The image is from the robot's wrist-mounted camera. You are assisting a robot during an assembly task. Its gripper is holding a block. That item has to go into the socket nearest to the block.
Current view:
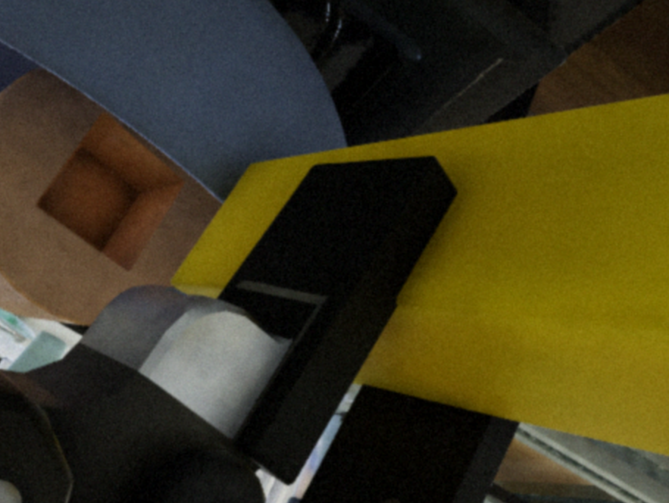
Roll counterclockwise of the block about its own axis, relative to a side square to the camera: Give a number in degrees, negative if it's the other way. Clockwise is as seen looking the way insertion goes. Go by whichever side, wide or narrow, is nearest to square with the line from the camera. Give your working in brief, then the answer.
Across its leading end, its midline runs from (218, 326) to (292, 208)
Square to the camera, that would run from (254, 338) to (259, 190)
So it's rolled about 36° clockwise
Answer: -36

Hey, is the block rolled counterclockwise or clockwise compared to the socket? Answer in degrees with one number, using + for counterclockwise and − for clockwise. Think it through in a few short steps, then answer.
Across its leading end, its midline runs from (218, 326) to (292, 208)
Matched to the socket, that would run from (221, 328) to (289, 205)
So it's rolled about 3° clockwise
Answer: -3

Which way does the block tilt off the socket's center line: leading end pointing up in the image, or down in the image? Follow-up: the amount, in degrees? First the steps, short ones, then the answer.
Leading end at (257, 264)
50 mm back along its center line: (499, 273)
If it were straight, that would be at (497, 256)
The difference has a component of 16.8 px down in the image
At about 7.96 px/mm, that's 16.8 / 7.96 = 2.1 mm
Its rear end leans asin(2.1 / 50) = 2° that way, so its leading end points up in the image
Answer: up, 2°

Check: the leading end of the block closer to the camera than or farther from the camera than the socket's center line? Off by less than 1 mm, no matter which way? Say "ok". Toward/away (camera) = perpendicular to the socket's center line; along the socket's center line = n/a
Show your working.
Leading end at (257, 264), socket at (116, 192)
Gap along the axis ≈ 53.1 mm
Pushed straight in, it lands at (129, 268)
Its miss has a component of 1.0 px farther from the camera
Scale that way ≈ 3.77 px/mm
Offset = 1.0 / 3.77 = 0.3 mm
Answer: ok

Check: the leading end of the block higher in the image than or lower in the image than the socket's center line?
lower

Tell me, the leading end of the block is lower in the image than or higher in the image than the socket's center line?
lower
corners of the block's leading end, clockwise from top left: (250, 161), (330, 250), (263, 364), (167, 282)
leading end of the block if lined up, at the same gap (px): (241, 161)
